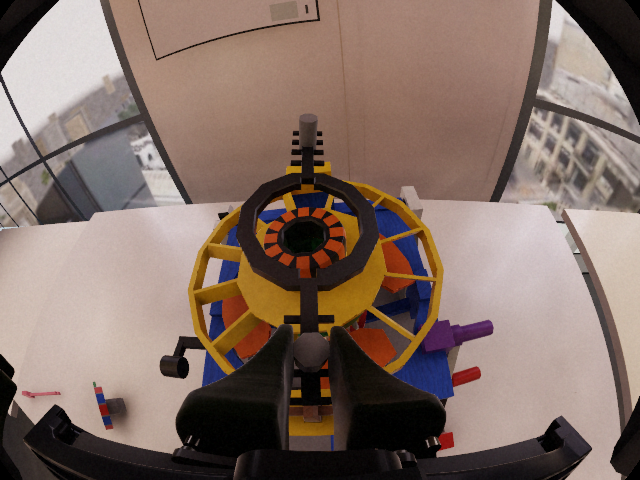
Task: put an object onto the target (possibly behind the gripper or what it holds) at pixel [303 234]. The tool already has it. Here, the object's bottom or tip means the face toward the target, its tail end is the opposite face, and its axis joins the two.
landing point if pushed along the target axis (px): (312, 252)
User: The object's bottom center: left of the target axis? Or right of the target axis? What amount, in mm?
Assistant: right, 4.0 mm
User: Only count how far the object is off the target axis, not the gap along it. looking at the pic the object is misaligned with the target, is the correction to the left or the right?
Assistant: to the left
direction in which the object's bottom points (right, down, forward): [-0.06, 0.55, 0.83]
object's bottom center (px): (307, 227)
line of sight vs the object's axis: 36°
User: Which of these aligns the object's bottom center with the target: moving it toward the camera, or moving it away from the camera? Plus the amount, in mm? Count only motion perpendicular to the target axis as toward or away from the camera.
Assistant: away, 18.6 mm
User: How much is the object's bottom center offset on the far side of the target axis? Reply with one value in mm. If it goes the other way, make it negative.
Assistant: -18.6
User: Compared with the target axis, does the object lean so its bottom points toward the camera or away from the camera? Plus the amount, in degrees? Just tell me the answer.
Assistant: away, 8°
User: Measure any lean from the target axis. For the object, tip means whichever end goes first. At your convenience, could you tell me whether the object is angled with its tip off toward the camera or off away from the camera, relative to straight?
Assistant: Away
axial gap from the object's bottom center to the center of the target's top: 25.8 mm
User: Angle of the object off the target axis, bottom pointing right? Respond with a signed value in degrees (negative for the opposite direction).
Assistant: -8
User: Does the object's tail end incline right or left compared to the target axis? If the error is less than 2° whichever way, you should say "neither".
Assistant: right
